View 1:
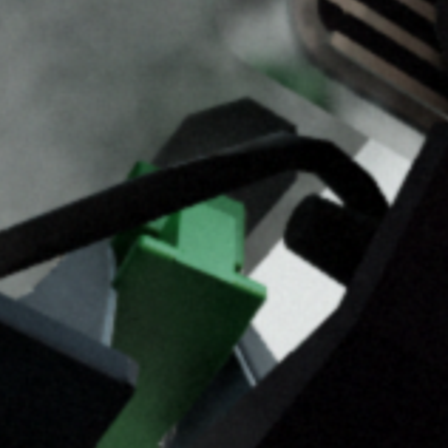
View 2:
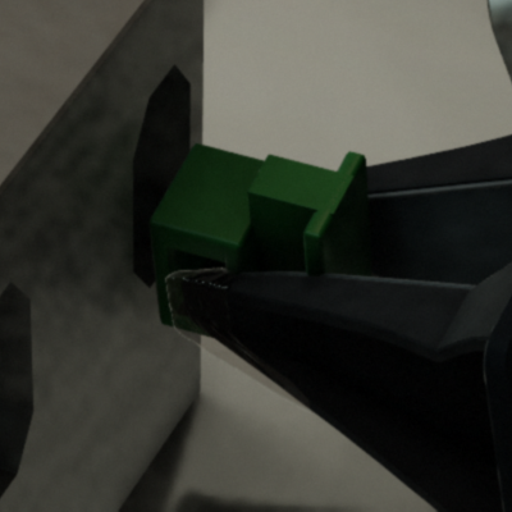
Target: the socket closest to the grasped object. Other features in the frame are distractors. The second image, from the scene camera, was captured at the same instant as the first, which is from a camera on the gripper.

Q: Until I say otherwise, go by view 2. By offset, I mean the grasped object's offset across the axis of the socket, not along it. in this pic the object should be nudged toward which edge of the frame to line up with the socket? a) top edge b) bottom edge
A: a
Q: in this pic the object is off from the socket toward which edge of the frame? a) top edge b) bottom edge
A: b
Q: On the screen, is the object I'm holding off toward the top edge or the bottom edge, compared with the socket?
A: bottom
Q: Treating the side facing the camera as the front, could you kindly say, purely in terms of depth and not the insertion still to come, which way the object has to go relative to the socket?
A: Toward the front
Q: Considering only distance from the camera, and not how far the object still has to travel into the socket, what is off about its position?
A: It is too far from the camera
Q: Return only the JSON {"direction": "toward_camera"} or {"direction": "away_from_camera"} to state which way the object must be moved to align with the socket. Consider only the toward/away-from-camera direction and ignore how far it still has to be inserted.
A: {"direction": "toward_camera"}
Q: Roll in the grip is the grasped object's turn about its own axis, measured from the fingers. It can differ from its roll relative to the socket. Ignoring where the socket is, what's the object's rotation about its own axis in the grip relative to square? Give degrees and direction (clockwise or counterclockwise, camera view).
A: 6° counterclockwise
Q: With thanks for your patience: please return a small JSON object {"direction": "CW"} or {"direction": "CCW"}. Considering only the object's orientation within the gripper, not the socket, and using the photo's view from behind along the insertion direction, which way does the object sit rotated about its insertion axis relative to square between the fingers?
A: {"direction": "CCW"}
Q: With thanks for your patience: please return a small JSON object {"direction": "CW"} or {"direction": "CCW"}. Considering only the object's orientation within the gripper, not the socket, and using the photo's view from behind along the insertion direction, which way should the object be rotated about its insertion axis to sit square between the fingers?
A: {"direction": "CW"}
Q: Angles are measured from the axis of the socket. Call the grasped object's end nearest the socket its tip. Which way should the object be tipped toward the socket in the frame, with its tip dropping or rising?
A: rising
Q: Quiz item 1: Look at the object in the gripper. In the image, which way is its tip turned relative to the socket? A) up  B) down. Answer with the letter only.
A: B
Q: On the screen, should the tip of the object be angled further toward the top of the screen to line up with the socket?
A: Yes
